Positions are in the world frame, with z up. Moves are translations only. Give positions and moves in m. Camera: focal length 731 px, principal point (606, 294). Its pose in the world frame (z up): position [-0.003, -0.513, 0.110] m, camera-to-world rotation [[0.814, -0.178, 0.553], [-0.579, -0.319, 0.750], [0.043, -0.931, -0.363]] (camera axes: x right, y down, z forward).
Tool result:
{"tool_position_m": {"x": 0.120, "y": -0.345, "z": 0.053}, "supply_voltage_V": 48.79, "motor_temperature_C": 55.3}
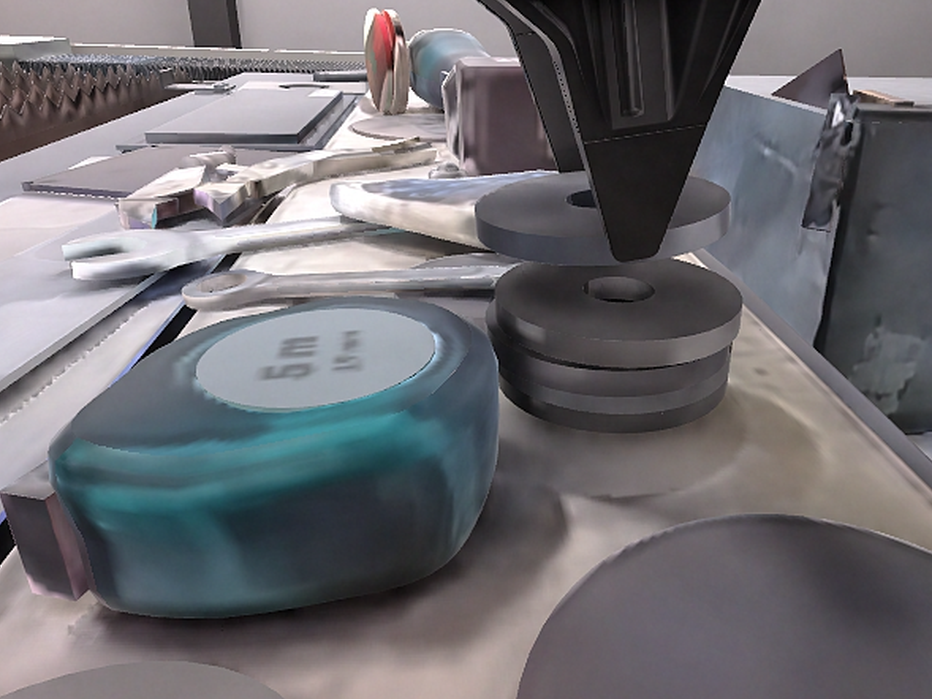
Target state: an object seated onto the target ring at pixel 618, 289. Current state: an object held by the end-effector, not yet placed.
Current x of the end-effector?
0.120
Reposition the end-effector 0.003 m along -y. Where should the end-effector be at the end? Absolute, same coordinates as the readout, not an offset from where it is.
{"x": 0.120, "y": -0.348, "z": 0.053}
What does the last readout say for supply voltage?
48.79 V
